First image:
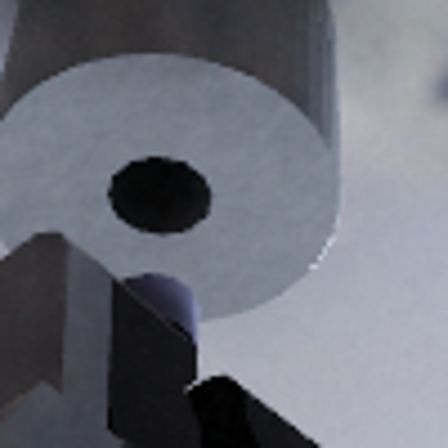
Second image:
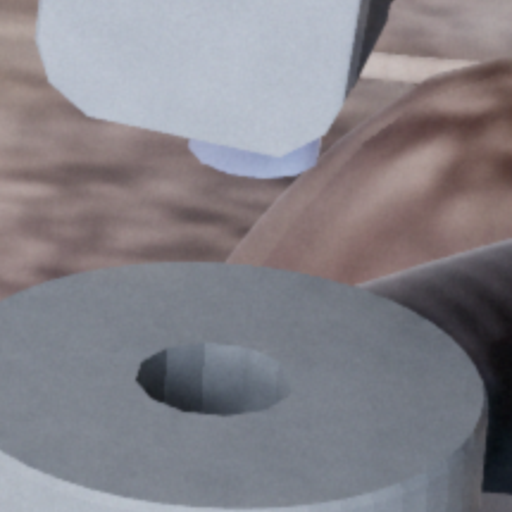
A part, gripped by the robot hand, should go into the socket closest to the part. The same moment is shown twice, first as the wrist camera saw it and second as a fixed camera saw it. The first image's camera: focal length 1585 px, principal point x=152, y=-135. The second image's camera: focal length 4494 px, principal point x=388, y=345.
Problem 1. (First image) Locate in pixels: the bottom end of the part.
x=151, y=308

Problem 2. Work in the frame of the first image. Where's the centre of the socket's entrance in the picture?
x=159, y=196

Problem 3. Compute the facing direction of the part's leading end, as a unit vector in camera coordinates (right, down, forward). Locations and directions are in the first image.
[0.04, -0.50, 0.87]

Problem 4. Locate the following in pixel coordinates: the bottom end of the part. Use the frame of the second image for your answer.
x=254, y=149

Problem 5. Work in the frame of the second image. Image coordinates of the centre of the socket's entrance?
x=215, y=378

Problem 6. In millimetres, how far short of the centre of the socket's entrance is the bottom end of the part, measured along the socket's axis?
15 mm

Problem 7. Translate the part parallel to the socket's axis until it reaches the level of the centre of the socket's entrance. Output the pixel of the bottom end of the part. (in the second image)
x=240, y=375

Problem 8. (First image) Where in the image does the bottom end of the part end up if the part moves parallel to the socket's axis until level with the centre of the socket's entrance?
x=163, y=183

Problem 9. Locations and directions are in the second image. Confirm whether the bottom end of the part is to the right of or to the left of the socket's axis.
Right

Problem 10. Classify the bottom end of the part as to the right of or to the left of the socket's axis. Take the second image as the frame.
Right

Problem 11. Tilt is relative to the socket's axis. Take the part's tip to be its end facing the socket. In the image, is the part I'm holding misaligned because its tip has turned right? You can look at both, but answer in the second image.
No

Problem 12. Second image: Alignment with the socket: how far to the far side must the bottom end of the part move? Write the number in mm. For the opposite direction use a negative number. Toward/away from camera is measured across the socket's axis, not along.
-1

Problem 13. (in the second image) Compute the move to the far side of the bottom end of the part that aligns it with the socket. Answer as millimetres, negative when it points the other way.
-1
